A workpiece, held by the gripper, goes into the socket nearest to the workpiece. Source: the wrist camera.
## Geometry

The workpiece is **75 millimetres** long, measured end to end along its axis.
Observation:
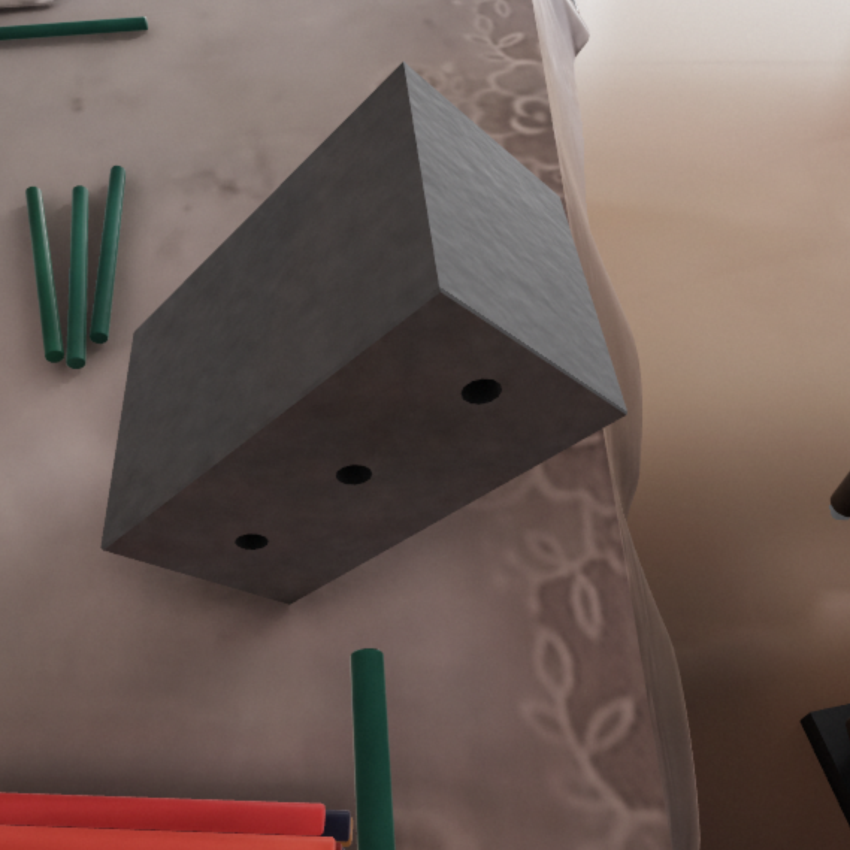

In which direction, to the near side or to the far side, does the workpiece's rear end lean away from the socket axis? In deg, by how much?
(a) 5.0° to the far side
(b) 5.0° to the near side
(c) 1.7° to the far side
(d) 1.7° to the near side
a
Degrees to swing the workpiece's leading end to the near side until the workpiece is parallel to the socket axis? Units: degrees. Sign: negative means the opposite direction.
-5.0
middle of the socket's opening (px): (354,475)
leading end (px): (366,652)
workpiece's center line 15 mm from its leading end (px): (371,760)
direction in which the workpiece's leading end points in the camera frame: [-0.07, -0.84, 0.54]
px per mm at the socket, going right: 5.8
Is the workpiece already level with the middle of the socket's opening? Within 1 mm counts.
no
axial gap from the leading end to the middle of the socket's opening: 31 mm
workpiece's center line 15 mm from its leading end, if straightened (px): (372,758)
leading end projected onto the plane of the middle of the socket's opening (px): (356,475)
